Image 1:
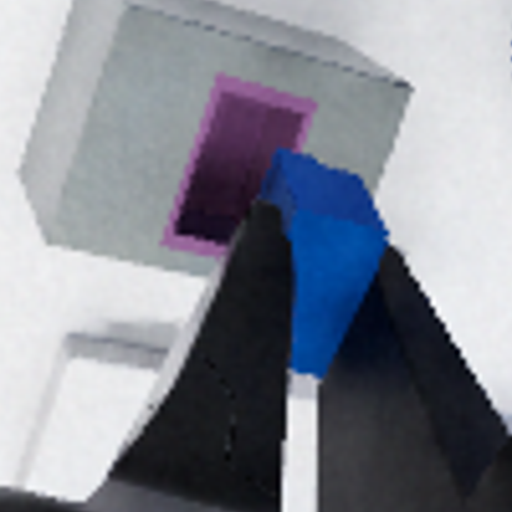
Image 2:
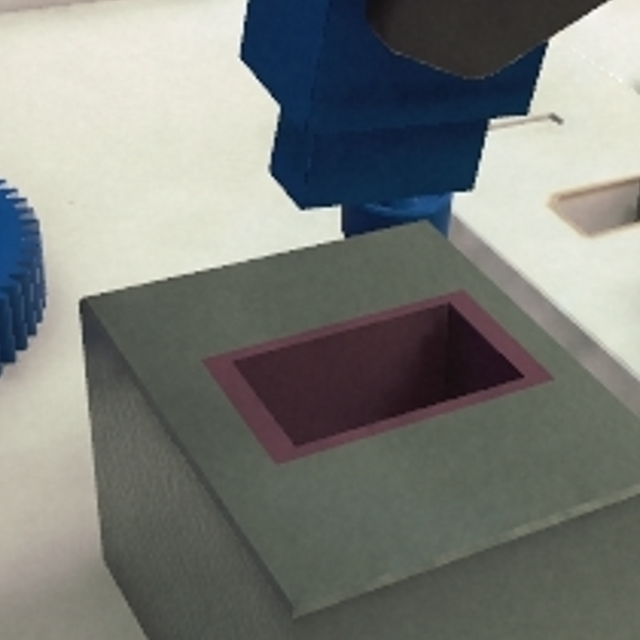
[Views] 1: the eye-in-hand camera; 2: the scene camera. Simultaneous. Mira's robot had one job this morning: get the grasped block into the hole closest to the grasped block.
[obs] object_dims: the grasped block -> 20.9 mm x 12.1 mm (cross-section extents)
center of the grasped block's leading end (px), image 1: (283, 207)
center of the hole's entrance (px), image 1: (240, 173)
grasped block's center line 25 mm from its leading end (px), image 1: (313, 295)
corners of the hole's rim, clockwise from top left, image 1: (221, 89), (307, 113), (258, 252), (172, 233)
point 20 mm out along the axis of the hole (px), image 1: (279, 218)
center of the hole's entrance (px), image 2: (378, 369)
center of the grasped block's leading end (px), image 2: (367, 175)
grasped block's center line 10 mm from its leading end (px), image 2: (391, 69)
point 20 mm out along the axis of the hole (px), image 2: (385, 175)
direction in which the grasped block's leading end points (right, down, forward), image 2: [-0.27, 0.80, 0.54]
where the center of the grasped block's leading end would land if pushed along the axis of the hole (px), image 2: (362, 376)
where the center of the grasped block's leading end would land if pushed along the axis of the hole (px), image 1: (241, 161)
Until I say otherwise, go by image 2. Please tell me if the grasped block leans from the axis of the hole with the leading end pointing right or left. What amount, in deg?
left, 10 degrees
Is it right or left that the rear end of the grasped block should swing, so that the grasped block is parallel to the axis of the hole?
left
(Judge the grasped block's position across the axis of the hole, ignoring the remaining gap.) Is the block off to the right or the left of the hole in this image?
The left
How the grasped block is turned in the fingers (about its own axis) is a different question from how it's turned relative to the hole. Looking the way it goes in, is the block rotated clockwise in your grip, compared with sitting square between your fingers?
No
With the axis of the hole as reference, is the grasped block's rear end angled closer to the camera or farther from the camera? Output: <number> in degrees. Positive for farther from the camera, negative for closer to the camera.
-3
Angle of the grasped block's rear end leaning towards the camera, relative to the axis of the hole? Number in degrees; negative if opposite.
3
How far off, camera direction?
1.2 mm too close to the camera.
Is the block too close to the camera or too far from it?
Too close
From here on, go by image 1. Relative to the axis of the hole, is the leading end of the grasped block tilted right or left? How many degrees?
right, 9 degrees
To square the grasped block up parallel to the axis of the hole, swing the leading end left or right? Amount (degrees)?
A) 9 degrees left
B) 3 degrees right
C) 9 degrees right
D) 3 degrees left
A
